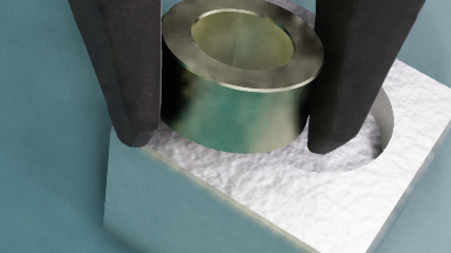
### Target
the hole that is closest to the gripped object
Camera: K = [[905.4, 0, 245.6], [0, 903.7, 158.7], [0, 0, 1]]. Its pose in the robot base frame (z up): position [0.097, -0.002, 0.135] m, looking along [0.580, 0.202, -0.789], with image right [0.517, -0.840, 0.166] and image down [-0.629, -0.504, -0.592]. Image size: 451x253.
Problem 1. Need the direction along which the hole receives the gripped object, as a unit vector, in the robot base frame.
[0.00, 0.00, -1.00]

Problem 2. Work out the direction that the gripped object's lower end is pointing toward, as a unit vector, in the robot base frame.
[-0.19, -0.08, -0.98]

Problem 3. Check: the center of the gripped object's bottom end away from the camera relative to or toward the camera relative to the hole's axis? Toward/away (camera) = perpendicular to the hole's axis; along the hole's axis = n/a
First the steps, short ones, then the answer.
Lower end at (229, 101), hole at (315, 106)
Gap along the axis ≈ 5.7 mm
Pushed straight in, it lands at (223, 124)
Its miss has a component of 43.0 px toward the camera
Scale that way ≈ 4.6 px/mm
Offset = 43.0 / 4.6 = 9.3 mm
So: toward

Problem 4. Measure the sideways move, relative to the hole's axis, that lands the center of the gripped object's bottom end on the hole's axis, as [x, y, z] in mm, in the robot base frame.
[13.1, -10.0, 0.0]

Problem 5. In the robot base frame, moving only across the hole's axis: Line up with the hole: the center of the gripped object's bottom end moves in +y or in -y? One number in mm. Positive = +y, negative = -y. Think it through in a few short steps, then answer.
Move right ≈ 13.5 mm, along [0.31, -0.95, 0.00]
Move away from the camera ≈ 9.3 mm, along [0.95, 0.31, 0.00]
y: 13.5 × -0.95 + 9.3 × 0.31 = -9.9 mm
So: -9.9

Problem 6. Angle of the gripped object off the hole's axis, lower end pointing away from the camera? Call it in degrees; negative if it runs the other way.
-12

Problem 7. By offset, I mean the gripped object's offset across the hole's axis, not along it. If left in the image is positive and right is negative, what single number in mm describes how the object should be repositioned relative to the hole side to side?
-13.5 mm

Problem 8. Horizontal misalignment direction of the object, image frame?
left

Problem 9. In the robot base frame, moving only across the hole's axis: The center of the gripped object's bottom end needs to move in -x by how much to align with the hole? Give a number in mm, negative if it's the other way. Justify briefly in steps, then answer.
Move right ≈ 13.5 mm, along [0.31, -0.95, 0.00]
Move away from the camera ≈ 9.3 mm, along [0.95, 0.31, 0.00]
x: 13.5 × 0.31 + 9.3 × 0.95 = 13.0 mm
So: -13.0
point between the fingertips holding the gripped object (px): (238, 112)
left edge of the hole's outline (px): (236, 83)
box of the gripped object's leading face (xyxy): [149, 54, 306, 154]
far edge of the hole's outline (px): (329, 51)
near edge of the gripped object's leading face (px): (211, 150)
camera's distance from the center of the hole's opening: 15.2 cm
